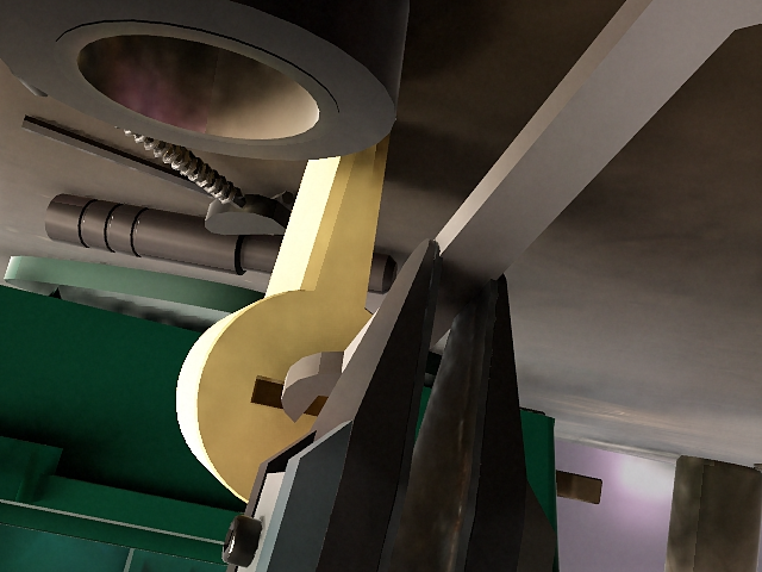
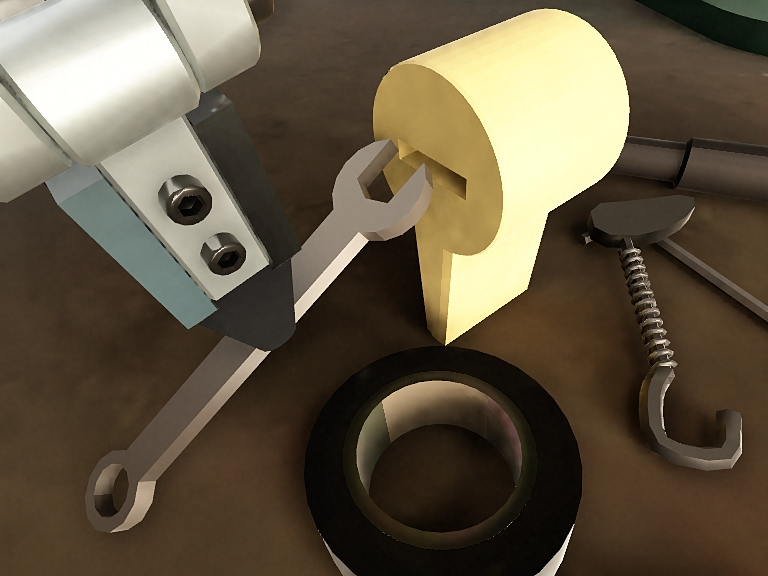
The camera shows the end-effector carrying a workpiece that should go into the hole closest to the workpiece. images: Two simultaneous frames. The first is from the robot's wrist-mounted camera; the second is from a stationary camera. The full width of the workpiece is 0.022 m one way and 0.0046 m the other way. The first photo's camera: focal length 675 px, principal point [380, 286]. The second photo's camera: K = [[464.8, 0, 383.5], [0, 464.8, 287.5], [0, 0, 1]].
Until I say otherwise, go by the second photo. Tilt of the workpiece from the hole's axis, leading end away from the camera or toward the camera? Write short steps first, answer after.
If it were straight, the workpiece would be seen about 59° from end-on
It's seen about 80° from end-on
Its back end leans 80 - 59 = 21° away from the camera, so its leading end points toward the camera
Final answer: toward
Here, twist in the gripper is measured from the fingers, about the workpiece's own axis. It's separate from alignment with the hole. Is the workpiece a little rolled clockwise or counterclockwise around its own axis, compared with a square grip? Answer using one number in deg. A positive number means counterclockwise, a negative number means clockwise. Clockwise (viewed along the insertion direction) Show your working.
Across its leading end, its midline runs from [390, 141] to [433, 171]
Square in the fingers, that would run from [389, 141] to [434, 172]
So it's rolled about 1° counterclockwise
Final answer: 1
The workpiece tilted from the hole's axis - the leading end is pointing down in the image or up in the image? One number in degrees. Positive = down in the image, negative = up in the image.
-22
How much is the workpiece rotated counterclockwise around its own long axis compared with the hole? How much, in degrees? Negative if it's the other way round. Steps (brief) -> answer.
Across its leading end, its midline runs from [390, 141] to [433, 171]
Matched to the hole, that would run from [391, 143] to [432, 169]
So it's rolled about 6° clockwise
Final answer: -6
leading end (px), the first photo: [323, 421]
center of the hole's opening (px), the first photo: [310, 401]
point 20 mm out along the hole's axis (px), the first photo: [343, 405]
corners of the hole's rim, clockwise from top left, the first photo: [257, 374], [366, 399], [361, 425], [250, 402]
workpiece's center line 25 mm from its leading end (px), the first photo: [382, 354]
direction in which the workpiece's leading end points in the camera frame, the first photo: [-0.44, 0.57, 0.69]
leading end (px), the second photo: [411, 156]
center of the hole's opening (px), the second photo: [430, 168]
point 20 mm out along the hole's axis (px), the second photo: [354, 206]
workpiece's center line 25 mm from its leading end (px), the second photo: [334, 243]
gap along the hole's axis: 3.0 mm
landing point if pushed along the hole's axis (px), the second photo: [422, 150]
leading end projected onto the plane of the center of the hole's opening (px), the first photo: [319, 420]
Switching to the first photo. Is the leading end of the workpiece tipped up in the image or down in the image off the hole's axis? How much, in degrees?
30° down
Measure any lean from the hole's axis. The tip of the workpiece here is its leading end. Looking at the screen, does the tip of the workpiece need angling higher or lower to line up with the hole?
Higher
